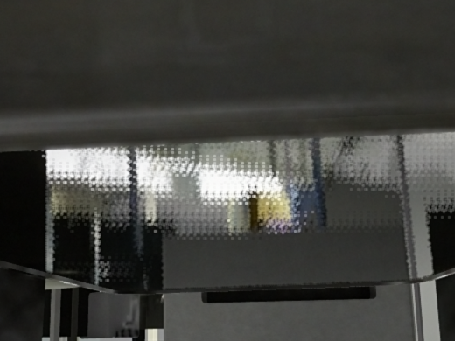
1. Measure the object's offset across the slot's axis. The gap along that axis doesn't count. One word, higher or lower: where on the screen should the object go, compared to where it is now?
higher
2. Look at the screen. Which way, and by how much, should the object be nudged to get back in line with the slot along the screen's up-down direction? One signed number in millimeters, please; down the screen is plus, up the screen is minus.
-4.2 mm
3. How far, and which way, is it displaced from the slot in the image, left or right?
5.2 mm left
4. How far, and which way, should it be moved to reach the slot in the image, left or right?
5.2 mm right
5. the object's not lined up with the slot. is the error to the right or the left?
to the left
